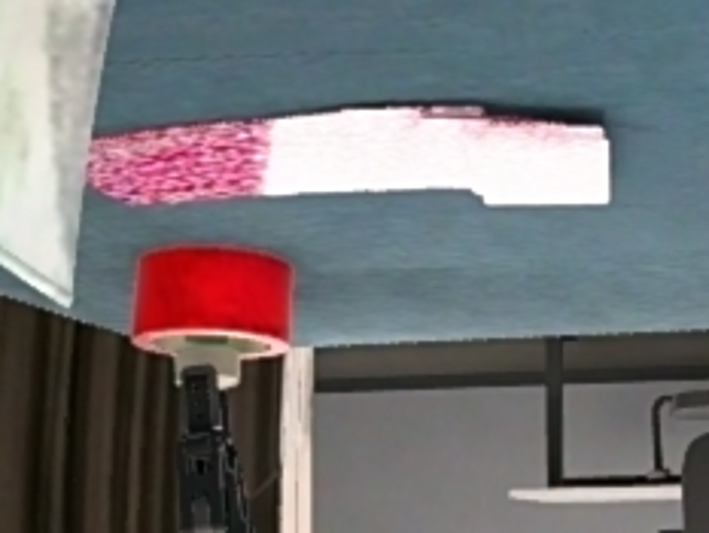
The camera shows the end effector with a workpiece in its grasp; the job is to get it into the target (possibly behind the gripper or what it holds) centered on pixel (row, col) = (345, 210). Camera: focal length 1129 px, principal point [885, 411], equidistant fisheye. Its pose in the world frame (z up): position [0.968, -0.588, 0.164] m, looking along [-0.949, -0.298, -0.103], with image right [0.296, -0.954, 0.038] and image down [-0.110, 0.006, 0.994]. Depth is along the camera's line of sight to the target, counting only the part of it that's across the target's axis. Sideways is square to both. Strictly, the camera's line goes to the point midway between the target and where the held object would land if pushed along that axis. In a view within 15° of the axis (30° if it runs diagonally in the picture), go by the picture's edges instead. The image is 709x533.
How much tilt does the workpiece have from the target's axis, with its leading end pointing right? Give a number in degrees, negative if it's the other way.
-5

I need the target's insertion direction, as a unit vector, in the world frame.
[0.00, 0.00, -1.00]

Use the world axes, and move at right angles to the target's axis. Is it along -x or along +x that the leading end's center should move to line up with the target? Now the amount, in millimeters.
Hard to tell from this view: probably between 18 mm -x and 6 mm +x. A closer look or another angle would help.

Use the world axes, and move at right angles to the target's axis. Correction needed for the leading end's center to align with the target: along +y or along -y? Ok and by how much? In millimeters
-y, 3 mm

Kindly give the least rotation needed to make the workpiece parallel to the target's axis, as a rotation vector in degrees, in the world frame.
[-6, -4, 0]

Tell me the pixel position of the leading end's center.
[206, 353]

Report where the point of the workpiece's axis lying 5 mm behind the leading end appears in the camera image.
[207, 361]

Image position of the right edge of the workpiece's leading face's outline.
[238, 352]

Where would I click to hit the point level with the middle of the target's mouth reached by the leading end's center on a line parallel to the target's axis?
[207, 345]
